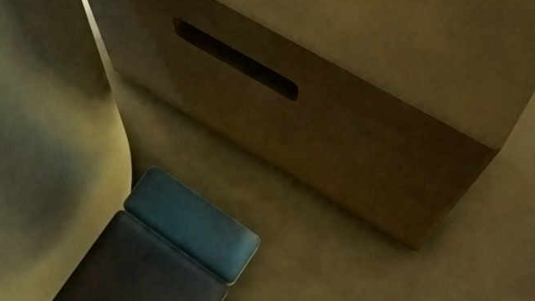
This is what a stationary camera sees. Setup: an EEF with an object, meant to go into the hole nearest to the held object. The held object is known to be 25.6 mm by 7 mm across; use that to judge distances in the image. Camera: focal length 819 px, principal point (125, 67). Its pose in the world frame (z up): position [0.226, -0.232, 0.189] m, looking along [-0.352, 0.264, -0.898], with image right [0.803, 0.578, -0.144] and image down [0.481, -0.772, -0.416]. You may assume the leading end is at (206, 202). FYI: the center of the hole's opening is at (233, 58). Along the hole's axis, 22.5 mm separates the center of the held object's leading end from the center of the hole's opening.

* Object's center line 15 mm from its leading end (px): (161, 266)
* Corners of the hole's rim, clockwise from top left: (171, 14), (298, 84), (296, 103), (175, 34)
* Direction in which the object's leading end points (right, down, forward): [0.59, -0.77, 0.25]
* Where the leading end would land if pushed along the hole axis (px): (267, 111)
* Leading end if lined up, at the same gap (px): (165, 154)
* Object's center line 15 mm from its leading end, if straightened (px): (162, 266)

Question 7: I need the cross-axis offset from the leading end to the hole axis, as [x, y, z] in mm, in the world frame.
[-7.6, 0.0, 16.6]

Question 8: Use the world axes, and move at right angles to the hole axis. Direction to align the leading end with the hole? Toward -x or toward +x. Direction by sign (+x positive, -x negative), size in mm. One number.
-8

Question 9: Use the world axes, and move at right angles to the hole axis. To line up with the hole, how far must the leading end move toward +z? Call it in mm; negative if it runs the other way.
+17

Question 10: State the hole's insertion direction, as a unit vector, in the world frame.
[0.00, 1.00, 0.00]

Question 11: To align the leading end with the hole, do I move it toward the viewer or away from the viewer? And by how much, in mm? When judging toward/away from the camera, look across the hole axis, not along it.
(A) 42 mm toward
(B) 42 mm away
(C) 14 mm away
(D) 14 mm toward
D

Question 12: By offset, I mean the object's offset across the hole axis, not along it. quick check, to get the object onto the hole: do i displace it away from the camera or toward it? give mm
toward the camera, 14 mm

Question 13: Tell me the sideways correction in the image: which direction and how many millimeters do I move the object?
Left, 11 mm

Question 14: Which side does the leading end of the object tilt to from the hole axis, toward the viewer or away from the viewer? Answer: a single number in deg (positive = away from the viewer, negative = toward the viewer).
0

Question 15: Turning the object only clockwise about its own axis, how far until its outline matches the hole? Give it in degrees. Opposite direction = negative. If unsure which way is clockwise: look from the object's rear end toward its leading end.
-6
